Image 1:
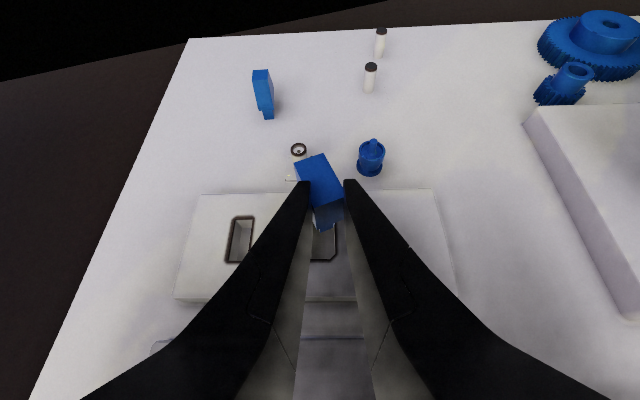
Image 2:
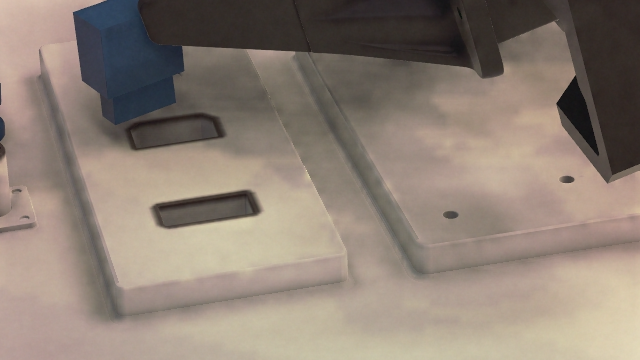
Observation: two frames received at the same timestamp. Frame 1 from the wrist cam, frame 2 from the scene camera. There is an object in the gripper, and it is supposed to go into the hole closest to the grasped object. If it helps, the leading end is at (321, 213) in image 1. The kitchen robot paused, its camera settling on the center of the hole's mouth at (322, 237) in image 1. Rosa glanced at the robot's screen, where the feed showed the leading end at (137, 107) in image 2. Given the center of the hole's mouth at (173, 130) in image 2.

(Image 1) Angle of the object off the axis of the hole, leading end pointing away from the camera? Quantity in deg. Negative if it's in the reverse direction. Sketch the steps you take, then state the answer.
If it were straight, the object would be seen about 26° from end-on
It's seen about 28° from end-on
Its top leans 28 - 26 = 2° away from the camera, so its leading end points toward the camera
So: -2

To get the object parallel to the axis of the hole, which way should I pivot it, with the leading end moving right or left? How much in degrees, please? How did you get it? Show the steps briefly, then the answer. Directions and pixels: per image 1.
Leading end at (321, 213)
20 mm back along its center line: (319, 188)
If it were straight, that would be at (319, 189)
The difference has a component of 0.5 px right
At about 2.7 px/mm, that's 0.5 / 2.7 = 0.2 mm
Its top leans asin(0.2 / 20) = 1° that way, so its leading end points left
So: 1° right

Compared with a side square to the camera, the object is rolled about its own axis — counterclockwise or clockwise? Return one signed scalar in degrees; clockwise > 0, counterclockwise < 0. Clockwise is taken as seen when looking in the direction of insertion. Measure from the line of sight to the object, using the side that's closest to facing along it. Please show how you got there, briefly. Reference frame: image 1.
Across its leading end, its midline runs from (313, 216) to (329, 210)
Square to the camera, that would run from (312, 214) to (330, 212)
So it's rolled about 18° counterclockwise
So: -18

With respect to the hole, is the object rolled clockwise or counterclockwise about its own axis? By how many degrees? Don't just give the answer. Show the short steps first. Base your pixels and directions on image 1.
Across its leading end, its midline runs from (313, 216) to (329, 210)
Matched to the hole, that would run from (312, 213) to (330, 213)
So it's rolled about 22° counterclockwise
So: 22° counterclockwise

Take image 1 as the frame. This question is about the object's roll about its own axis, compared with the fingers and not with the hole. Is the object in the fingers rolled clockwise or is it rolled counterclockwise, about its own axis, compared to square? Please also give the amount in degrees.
21° counterclockwise

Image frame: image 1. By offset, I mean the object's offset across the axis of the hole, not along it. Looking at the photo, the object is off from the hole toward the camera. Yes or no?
No

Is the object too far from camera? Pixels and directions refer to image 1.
Yes

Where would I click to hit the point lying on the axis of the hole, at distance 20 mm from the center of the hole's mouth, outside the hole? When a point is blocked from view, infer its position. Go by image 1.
(320, 218)

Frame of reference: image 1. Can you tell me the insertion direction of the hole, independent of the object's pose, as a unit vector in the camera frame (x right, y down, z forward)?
[0.05, 0.49, 0.87]

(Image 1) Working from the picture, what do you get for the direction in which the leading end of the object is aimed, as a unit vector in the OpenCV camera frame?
[0.04, 0.51, 0.86]

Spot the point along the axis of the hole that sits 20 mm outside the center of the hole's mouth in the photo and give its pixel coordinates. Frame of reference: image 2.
(169, 54)

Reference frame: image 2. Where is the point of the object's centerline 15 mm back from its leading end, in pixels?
(131, 50)

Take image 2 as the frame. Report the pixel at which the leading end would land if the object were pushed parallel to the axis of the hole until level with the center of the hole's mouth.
(139, 135)

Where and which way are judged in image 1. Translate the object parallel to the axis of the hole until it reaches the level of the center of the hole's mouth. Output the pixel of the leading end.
(322, 220)
